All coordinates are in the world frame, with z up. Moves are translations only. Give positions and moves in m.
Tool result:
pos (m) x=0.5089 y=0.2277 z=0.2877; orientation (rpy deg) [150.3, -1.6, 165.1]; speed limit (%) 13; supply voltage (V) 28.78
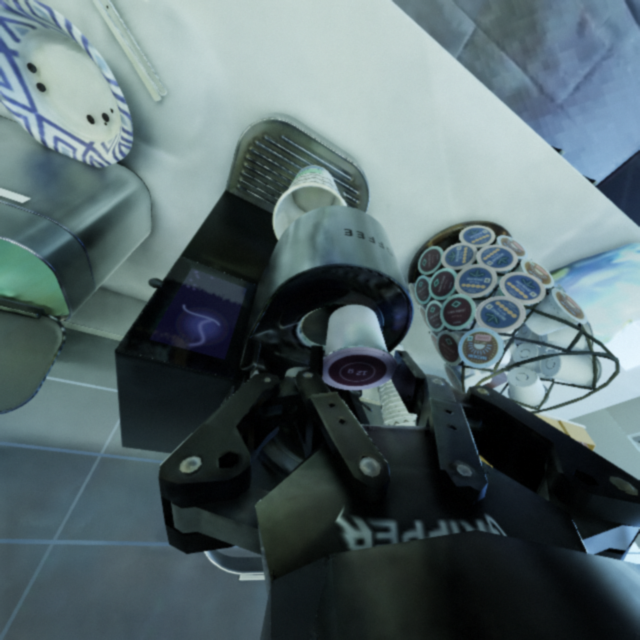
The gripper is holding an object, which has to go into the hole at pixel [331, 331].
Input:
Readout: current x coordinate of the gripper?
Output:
0.5089
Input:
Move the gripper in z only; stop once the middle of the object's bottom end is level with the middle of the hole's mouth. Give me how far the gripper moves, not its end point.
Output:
x=0.0000 y=0.0000 z=-0.0038
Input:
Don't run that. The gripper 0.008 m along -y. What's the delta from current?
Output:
x=0.0000 y=-0.0080 z=0.0000
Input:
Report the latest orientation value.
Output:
[150.3, -1.6, 165.1]
